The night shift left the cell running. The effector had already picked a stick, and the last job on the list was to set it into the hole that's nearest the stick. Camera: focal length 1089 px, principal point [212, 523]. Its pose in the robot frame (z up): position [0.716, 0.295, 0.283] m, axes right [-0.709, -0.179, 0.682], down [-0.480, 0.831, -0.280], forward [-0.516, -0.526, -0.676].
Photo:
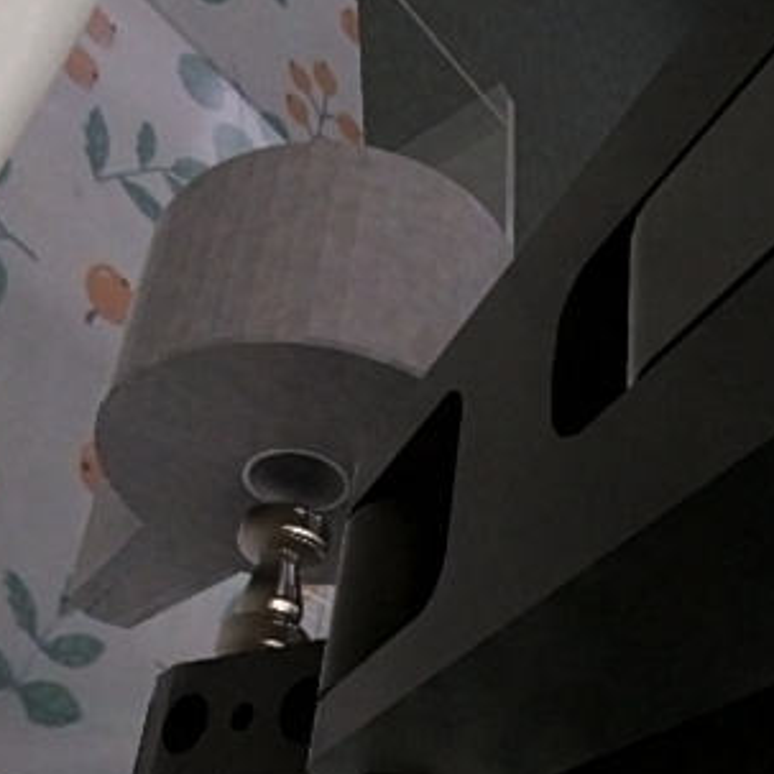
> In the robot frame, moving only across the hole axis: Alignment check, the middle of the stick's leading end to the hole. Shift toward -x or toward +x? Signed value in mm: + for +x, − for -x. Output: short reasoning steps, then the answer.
Move to the right ≈ 0.1 mm, along [-0.74, 0.00, 0.67]
Move further from the camera ≈ -4.2 mm, along [-0.67, 0.00, -0.74]
x: 0.1 × -0.74 + -4.2 × -0.67 = 2.7 mm
Answer: +2.7
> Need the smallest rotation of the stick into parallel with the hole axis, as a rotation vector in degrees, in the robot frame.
[4, 0, -2]
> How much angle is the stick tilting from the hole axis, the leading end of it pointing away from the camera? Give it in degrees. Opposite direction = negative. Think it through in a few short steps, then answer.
Leading end at [288, 519]
10 mm back along its center line: [274, 586]
If it were straight, that would be at [277, 584]
The difference has a component of 2.9 px further from the camera
At about 3.82 px/mm, that's 2.9 / 3.82 = 0.8 mm
Its back end leans asin(0.8 / 10) = 5° that way, so its leading end points nearer to the camera
Answer: -5
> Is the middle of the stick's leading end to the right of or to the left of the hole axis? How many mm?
0.1 mm left
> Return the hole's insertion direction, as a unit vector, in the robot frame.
[0.00, -1.00, 0.00]
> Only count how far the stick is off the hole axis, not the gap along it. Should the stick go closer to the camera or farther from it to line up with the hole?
Closer
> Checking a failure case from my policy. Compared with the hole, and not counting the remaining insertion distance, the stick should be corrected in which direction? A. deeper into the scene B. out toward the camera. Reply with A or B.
B
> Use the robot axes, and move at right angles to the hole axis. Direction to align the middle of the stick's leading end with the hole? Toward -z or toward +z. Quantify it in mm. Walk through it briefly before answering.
Move to the right ≈ 0.1 mm, along [-0.74, 0.00, 0.67]
Move further from the camera ≈ -4.2 mm, along [-0.67, 0.00, -0.74]
z: 0.1 × 0.67 + -4.2 × -0.74 = 3.2 mm
Answer: 3.2 mm +z
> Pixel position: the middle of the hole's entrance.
[296, 481]
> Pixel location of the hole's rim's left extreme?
[248, 473]
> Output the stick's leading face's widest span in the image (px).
90
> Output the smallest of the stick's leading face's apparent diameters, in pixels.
43
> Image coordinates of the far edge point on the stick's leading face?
[285, 539]
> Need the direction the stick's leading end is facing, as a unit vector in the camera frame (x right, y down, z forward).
[0.21, -0.86, 0.46]
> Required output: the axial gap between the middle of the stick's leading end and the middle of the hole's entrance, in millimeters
3.2
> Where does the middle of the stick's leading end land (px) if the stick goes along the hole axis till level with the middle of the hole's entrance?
[292, 499]
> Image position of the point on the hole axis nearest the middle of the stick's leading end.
[292, 502]
